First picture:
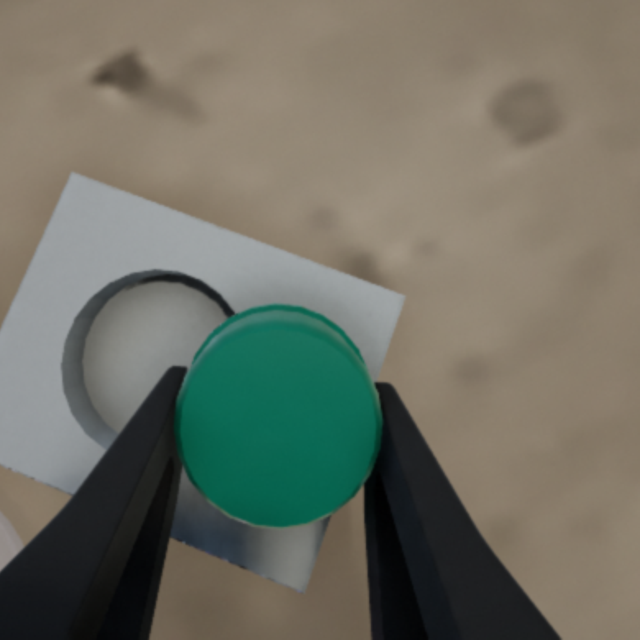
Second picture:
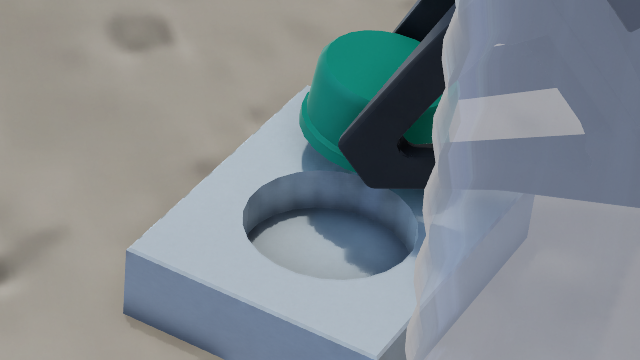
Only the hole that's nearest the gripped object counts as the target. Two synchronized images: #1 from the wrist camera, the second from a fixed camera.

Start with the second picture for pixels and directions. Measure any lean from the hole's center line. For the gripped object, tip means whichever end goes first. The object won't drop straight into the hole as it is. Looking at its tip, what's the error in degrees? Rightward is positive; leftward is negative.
-8°

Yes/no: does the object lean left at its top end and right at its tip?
no

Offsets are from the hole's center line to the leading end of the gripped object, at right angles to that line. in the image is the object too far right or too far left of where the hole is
too far right

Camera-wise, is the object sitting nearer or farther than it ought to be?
farther

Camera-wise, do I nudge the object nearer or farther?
nearer
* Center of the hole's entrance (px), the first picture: [154, 362]
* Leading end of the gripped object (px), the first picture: [278, 394]
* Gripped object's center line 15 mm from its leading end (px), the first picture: [278, 419]
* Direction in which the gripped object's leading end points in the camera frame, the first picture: [0.00, 0.02, 1.00]
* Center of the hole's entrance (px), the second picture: [330, 223]
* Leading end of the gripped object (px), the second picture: [373, 132]
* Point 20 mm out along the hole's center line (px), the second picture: [338, 155]
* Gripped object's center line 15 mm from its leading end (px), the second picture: [387, 82]
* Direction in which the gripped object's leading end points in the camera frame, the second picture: [-0.22, 0.78, 0.59]
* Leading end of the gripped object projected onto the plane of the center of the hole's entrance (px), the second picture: [369, 159]
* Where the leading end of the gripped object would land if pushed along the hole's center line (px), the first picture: [279, 388]
